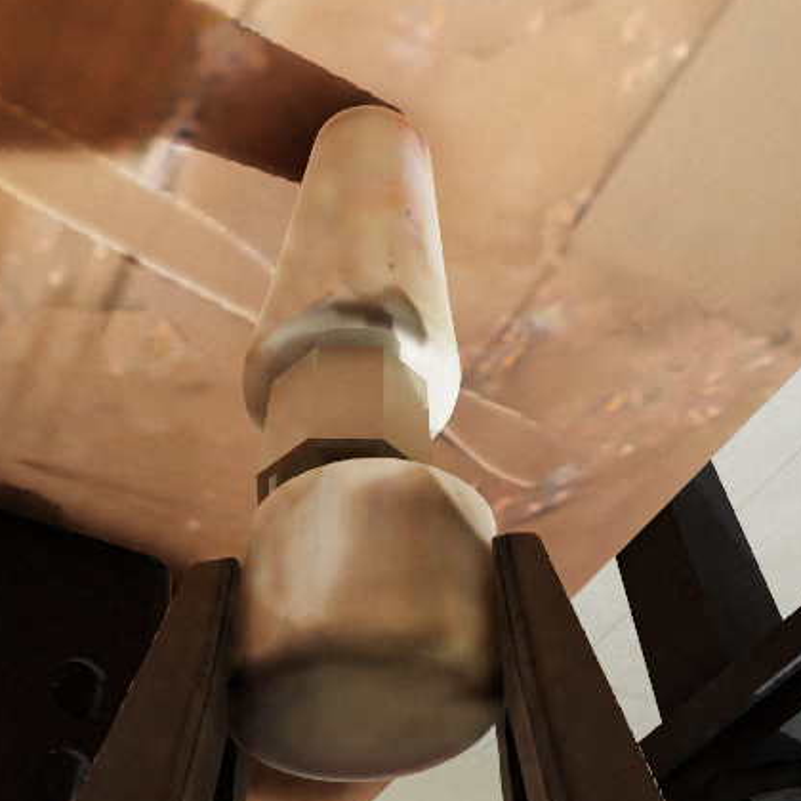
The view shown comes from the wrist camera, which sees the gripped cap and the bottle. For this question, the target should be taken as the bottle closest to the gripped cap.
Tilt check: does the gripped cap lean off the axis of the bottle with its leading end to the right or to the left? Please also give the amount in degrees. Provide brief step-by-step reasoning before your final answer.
Leading end at (373,530)
20 mm back along its center line: (366,721)
If it were straight, that would be at (370,712)
The difference has a component of 4.3 px to the left
At about 10.76 px/mm, that's 4.3 / 10.76 = 0.4 mm
Its back end leans asin(0.4 / 20) = 1° that way, so its leading end points to the right
Answer: Right, 1°

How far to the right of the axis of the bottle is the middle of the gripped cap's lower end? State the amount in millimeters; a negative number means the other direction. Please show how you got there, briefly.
Leading end at (373,530), bottle at (344,500)
Gap along the axis ≈ 6.3 mm
Pushed straight on, it lands at (373,486)
Its miss has a component of 28.8 px to the right
Scale that way ≈ 8.3 px/mm
Offset = 28.8 / 8.3 = 3.5 mm
Answer: +3.5

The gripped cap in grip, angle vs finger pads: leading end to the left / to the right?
Right

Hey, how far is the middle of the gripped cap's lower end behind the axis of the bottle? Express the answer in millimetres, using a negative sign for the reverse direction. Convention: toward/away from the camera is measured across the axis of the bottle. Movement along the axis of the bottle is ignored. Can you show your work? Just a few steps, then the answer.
Leading end at (373,530), bottle at (344,500)
Gap along the axis ≈ 6.3 mm
Pushed straight on, it lands at (373,486)
Its miss has a component of 15.3 px toward the viewer
Scale that way ≈ 5.76 px/mm
Offset = 15.3 / 5.76 = 2.7 mm
Answer: -2.7

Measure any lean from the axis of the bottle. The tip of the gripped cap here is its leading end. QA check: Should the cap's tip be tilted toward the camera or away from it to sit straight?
The tip should be tilted 4° away from the camera.

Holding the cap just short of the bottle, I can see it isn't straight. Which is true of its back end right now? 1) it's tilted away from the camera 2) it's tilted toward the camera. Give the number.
1
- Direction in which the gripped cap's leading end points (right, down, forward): [-0.01, -0.55, 0.83]
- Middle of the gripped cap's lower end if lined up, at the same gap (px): (342,545)
